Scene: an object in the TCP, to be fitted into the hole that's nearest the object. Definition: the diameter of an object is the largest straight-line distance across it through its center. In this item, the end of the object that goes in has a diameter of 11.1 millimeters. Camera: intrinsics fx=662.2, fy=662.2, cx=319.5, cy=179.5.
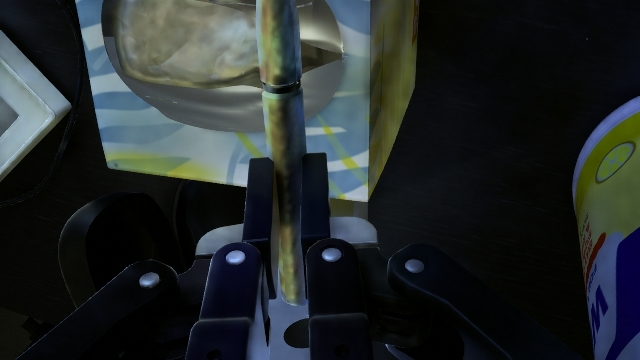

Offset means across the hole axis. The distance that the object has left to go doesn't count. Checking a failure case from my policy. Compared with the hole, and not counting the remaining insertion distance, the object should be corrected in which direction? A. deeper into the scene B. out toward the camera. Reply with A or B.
A
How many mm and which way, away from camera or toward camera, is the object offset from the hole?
2.8 mm toward the camera.
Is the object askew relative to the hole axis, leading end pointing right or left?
Left
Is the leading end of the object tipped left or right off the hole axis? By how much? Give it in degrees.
Left, 6°
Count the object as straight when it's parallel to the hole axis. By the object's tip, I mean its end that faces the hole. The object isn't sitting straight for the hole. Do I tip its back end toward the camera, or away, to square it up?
Away
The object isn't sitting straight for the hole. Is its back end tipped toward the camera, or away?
Toward
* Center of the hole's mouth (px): (306, 332)
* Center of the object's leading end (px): (298, 296)
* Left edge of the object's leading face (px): (281, 299)
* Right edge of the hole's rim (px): (329, 327)
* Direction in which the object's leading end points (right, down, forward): [0.04, 0.86, 0.52]
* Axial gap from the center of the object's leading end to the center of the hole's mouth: 16.9 mm
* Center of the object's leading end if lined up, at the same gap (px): (297, 291)
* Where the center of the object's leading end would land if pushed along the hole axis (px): (307, 337)
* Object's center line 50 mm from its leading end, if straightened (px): (267, 157)
